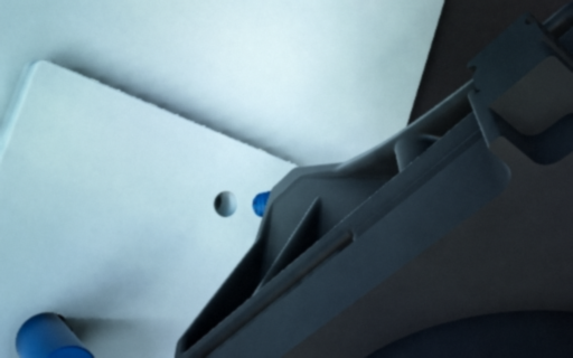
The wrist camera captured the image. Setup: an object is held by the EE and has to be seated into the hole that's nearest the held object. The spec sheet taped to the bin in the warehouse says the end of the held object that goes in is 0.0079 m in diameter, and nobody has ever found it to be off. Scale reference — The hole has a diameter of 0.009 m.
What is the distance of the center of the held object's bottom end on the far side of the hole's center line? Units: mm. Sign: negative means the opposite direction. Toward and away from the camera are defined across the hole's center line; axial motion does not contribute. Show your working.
Leading end at (261, 205), hole at (226, 204)
Gap along the axis ≈ 20.3 mm
Pushed straight in, it lands at (235, 200)
Its miss has a component of 8.1 px to the far side
Scale that way ≈ 2.55 px/mm
Offset = 8.1 / 2.55 = 3.2 mm
Final answer: 3.2
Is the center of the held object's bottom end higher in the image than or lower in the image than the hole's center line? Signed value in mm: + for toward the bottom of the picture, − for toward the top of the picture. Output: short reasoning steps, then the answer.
Leading end at (261, 205), hole at (226, 204)
Gap along the axis ≈ 20.3 mm
Pushed straight in, it lands at (235, 200)
Its miss has a component of 4.9 px toward the top of the picture
Scale that way ≈ 2.83 px/mm
Offset = 4.9 / 2.83 = 1.7 mm
Final answer: -1.7
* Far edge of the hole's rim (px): (237, 206)
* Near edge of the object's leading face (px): (251, 203)
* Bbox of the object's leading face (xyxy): [251, 193, 271, 217]
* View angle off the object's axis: 34 degrees
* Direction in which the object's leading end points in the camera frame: [-0.58, 0.14, 0.80]
